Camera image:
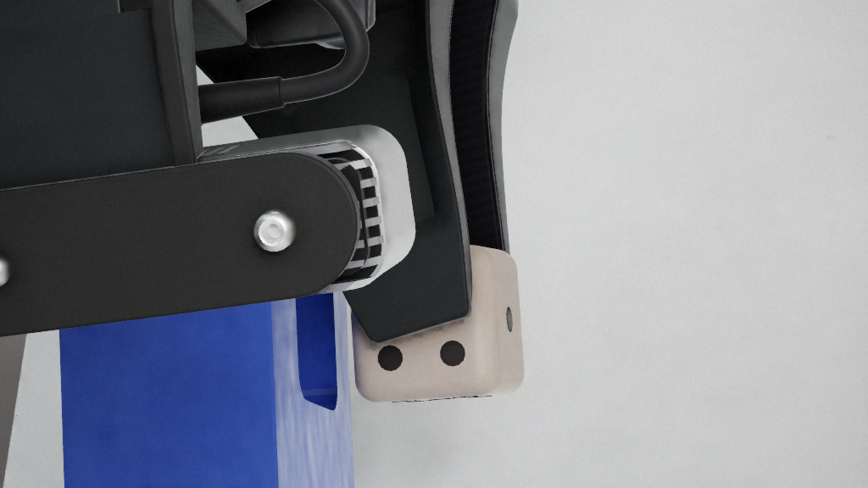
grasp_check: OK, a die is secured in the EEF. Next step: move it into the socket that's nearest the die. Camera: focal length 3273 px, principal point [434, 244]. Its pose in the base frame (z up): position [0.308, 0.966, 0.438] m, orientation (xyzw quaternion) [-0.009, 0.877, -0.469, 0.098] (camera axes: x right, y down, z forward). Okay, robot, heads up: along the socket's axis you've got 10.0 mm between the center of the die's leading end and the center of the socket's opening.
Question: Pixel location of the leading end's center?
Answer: [365, 330]

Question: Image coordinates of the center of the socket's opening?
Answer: [315, 319]

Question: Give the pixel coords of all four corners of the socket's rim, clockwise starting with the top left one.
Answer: [292, 222], [331, 246], [338, 413], [299, 397]

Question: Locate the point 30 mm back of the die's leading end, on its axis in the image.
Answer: [508, 319]

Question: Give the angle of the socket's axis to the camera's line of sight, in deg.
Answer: 77°

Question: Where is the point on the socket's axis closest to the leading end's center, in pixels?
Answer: [363, 316]

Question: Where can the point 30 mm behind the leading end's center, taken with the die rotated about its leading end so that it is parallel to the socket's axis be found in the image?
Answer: [510, 320]

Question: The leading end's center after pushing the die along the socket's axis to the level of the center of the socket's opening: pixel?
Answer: [317, 334]

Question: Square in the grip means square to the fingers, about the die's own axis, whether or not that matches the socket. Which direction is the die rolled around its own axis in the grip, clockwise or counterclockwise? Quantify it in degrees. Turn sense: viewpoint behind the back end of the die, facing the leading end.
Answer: Counterclockwise, 2°

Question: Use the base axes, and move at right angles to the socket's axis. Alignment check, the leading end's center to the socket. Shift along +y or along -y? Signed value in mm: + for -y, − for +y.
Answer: 0.9

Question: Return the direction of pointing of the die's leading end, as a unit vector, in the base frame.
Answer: [1.00, -0.05, -0.04]

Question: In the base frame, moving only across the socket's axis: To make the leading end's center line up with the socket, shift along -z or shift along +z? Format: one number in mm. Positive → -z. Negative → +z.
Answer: -3.0

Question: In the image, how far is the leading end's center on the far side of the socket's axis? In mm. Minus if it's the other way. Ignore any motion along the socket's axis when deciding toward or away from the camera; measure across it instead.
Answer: 0.9

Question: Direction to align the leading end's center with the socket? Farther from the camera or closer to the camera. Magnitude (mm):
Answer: Closer, 0.9 mm

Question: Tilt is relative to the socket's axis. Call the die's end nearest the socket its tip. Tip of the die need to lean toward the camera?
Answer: Yes

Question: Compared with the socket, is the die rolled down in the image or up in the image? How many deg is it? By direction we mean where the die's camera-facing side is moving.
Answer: Down, 5°

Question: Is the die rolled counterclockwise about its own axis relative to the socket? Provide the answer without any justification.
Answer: Yes

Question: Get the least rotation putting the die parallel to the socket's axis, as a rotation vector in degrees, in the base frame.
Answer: [0, -2, 3]
